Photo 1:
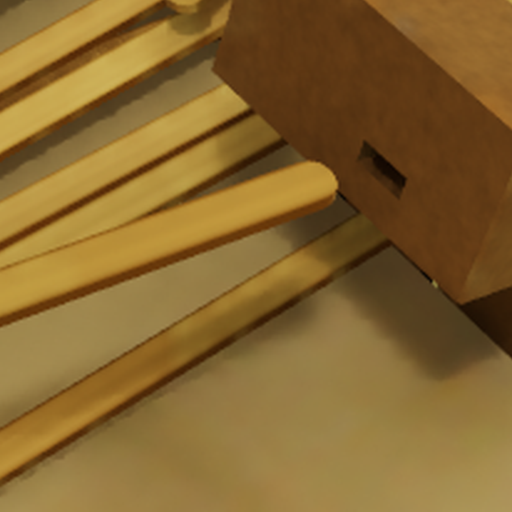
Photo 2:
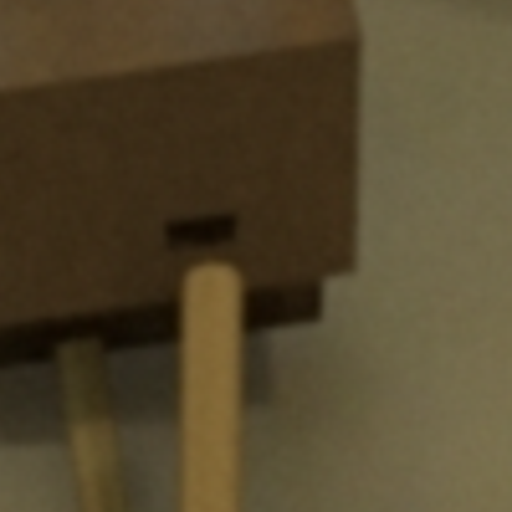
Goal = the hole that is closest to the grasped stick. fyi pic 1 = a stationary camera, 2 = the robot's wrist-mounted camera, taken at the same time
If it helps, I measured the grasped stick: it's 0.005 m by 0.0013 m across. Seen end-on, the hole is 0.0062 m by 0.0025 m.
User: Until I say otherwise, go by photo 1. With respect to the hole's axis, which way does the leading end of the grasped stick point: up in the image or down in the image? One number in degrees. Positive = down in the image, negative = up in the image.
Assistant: -3

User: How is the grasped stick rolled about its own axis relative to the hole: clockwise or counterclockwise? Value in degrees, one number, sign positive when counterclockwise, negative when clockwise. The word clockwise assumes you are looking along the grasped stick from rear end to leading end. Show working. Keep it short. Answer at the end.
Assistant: Across its leading end, its midline runs from [318, 161] to [344, 194]
Matched to the hole, that would run from [318, 162] to [344, 194]
So it's rolled about 2° clockwise
Final answer: -2

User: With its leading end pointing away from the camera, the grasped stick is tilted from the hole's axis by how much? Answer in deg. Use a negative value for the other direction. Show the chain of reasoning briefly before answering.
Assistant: If it were straight, the grasped stick would be seen about 49° from end-on
It's seen about 65° from end-on
Its rear end leans 65 - 49 = 16° away from the camera, so its leading end points towards the camera
Final answer: -16

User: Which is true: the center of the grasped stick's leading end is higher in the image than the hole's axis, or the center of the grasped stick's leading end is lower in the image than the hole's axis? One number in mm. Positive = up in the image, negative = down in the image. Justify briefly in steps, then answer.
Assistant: Leading end at [331, 177], hole at [381, 169]
Gap along the axis ≈ 7.1 mm
Pushed straight in, it lands at [386, 161]
Its miss has a component of 6.2 px up in the image
Scale that way ≈ 10.71 px/mm
Offset = 6.2 / 10.71 = 0.6 mm
Final answer: 0.6
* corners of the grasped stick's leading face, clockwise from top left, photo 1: [319, 156], [345, 189], [344, 199], [318, 166]
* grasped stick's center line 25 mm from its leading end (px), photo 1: [87, 266]
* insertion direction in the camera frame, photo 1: [0.71, -0.26, 0.66]
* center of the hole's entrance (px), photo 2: [201, 232]
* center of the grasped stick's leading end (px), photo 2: [212, 270]
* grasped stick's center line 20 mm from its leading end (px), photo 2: [210, 479]
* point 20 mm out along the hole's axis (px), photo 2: [231, 381]
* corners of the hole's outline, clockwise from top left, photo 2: [164, 222], [236, 212], [237, 241], [166, 252]
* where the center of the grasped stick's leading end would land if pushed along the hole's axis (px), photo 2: [202, 219]

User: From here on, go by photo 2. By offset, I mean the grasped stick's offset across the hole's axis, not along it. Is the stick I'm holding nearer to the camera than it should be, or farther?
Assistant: It's nearer than it should be.
